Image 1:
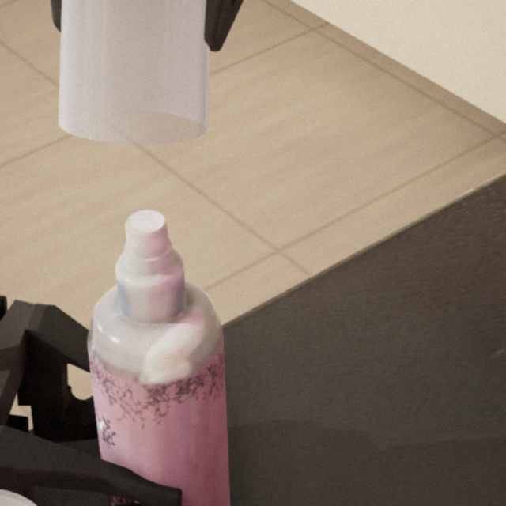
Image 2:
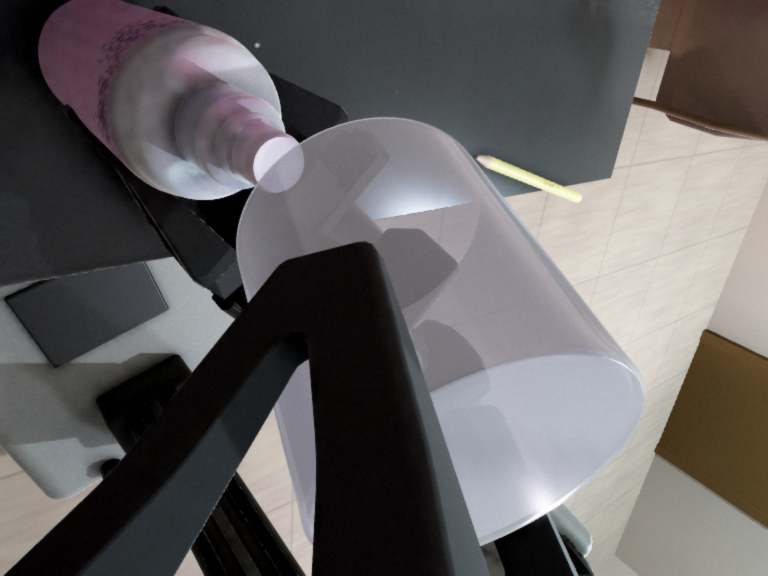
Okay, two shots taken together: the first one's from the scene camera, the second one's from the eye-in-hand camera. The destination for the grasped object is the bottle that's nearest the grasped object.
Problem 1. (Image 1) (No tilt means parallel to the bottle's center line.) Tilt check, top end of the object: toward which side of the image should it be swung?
Left
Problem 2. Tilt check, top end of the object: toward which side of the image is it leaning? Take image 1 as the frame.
Right
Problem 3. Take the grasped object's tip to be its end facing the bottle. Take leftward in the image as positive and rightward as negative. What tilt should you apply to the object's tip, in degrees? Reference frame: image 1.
-7°
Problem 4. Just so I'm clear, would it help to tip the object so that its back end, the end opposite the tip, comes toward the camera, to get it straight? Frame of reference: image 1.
Yes
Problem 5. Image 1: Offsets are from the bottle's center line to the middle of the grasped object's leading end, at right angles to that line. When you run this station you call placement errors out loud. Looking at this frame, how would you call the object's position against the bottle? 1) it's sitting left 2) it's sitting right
1
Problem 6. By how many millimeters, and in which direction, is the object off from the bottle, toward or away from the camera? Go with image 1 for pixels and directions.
3 mm away from the camera
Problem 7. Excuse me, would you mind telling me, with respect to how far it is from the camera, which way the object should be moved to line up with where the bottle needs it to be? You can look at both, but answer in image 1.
Nearer the camera
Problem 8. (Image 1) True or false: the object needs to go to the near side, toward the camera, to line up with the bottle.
True
